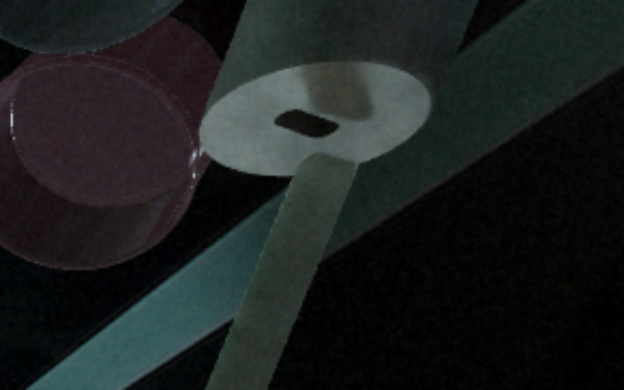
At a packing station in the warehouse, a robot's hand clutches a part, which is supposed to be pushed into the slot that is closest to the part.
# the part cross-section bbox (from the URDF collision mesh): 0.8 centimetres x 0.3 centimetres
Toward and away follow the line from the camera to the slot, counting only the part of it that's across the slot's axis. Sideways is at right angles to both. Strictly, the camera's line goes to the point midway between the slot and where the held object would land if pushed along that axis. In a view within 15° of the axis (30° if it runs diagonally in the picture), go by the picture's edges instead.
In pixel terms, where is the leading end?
(328, 163)
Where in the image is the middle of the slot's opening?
(306, 124)
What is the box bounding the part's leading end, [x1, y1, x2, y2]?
[300, 151, 358, 175]
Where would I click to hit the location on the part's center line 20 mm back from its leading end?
(282, 275)
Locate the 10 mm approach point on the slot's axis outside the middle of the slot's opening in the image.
(281, 184)
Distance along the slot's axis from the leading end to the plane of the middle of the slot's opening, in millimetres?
7.4 mm
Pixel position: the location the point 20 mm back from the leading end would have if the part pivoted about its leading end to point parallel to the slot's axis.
(278, 285)
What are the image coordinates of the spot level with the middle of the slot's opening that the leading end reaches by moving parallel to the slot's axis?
(347, 117)
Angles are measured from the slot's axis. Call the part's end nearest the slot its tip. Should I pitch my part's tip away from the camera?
No.
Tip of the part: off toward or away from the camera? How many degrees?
Away, 9°
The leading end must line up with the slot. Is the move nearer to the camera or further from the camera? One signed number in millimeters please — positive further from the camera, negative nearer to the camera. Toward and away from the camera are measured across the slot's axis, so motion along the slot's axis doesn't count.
1.2
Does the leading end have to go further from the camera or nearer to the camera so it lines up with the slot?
Further
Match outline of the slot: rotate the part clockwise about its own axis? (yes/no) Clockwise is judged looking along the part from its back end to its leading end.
Yes
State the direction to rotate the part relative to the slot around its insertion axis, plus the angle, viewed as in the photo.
clockwise, 10°
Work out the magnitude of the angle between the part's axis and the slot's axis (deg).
9 degrees
